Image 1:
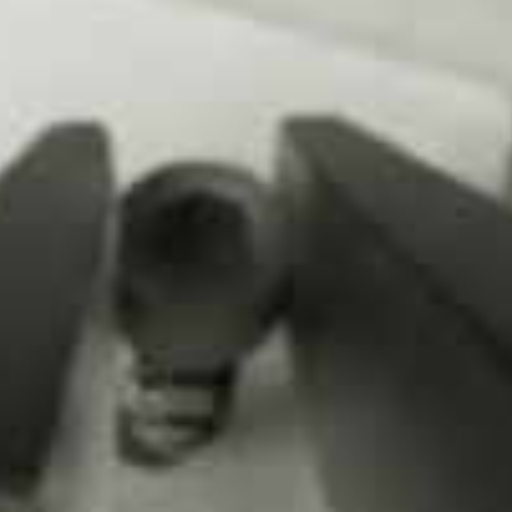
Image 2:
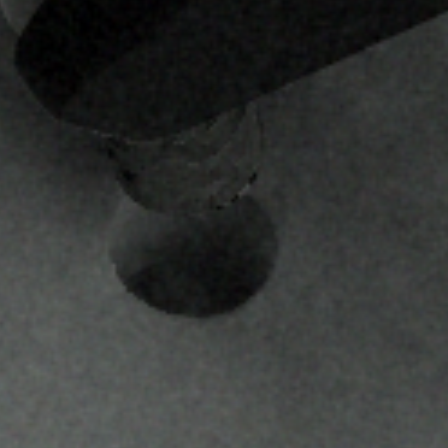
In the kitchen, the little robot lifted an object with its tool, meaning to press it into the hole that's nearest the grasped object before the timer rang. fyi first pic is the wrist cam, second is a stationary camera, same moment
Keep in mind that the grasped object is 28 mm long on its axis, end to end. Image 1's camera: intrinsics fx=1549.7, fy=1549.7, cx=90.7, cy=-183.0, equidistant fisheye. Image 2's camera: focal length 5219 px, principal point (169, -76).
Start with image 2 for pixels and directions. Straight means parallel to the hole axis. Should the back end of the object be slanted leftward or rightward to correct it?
It should be slanted rightward.

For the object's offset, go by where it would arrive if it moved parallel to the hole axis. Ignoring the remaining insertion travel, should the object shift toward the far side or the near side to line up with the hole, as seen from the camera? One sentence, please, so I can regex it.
It should shift toward the near side.

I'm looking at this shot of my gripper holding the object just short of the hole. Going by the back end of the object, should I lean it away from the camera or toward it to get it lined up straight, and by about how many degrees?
Away from the camera, 5°
